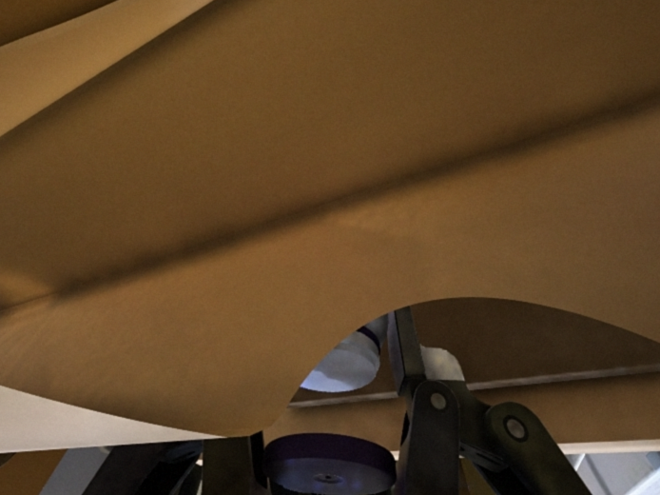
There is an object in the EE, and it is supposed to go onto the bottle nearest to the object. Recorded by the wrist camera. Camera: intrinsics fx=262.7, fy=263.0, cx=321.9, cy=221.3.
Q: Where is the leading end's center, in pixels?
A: [327, 457]
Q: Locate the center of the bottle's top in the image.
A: [327, 372]
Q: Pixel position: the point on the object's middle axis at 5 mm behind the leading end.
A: [326, 479]
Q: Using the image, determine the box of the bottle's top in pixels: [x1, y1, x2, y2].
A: [280, 348, 376, 392]
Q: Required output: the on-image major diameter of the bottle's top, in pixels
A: 96 px
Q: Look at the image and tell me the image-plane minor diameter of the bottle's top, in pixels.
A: 44 px
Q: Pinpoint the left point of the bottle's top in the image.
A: [279, 370]
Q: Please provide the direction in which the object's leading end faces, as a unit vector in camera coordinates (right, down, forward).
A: [0.06, -0.56, 0.82]
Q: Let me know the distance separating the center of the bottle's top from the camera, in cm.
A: 11.1 cm
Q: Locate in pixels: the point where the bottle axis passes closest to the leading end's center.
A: [324, 454]
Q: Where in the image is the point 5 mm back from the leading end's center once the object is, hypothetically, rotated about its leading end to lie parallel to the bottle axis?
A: [327, 480]
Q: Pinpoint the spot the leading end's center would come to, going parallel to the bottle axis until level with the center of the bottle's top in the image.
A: [330, 376]
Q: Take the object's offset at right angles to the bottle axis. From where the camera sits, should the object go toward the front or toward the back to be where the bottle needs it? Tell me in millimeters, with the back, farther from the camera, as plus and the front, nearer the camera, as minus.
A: -3.1 mm
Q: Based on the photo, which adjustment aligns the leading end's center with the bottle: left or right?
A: left
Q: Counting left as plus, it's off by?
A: -0.9 mm
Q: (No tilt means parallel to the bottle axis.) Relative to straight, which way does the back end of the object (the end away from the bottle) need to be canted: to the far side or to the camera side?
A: Far side
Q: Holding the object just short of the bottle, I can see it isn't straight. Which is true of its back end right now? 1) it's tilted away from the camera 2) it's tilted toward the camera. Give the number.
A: 2
